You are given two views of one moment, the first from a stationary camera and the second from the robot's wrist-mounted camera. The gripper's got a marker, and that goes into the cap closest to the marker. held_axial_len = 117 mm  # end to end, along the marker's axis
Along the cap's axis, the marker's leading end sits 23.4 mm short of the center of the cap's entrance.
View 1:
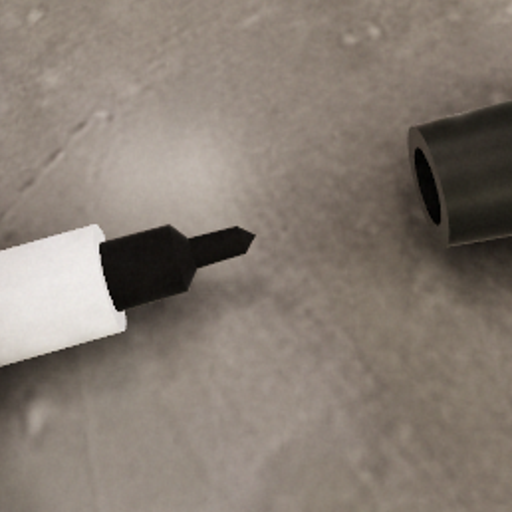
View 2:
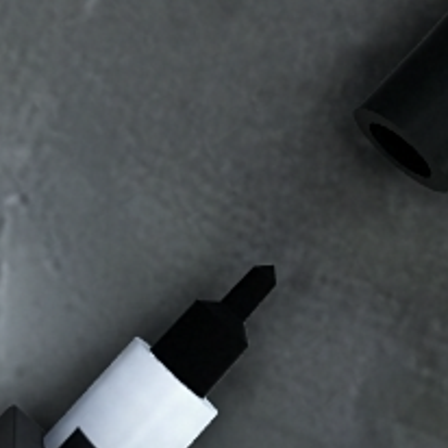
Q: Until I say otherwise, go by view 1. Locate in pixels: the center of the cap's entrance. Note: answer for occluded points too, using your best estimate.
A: (427, 186)
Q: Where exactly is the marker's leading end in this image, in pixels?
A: (255, 235)
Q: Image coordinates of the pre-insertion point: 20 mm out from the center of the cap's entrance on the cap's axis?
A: (278, 218)
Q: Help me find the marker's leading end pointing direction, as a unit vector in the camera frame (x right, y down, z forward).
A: [0.96, -0.28, -0.06]
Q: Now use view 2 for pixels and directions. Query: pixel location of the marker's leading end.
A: (274, 264)
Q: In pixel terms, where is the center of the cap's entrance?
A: (399, 149)
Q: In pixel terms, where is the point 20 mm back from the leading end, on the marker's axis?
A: (180, 368)
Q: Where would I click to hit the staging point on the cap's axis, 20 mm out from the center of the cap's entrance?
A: (295, 248)
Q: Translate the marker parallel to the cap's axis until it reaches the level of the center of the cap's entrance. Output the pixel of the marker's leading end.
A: (394, 151)
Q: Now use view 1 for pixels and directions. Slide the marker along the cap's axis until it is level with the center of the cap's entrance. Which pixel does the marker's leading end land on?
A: (427, 198)
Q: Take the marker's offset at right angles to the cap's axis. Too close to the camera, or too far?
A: Too far.
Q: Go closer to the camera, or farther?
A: Closer.
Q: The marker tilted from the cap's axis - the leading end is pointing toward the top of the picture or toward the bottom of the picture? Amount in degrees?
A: 3.4 degrees up
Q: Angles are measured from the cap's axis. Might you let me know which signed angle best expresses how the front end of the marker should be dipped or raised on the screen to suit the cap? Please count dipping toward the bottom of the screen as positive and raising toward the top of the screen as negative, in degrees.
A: +3.4°
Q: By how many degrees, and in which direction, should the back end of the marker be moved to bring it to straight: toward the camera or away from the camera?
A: 2.8°, away from the camera
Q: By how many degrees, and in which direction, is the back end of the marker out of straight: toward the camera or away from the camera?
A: 2.8°, toward the camera
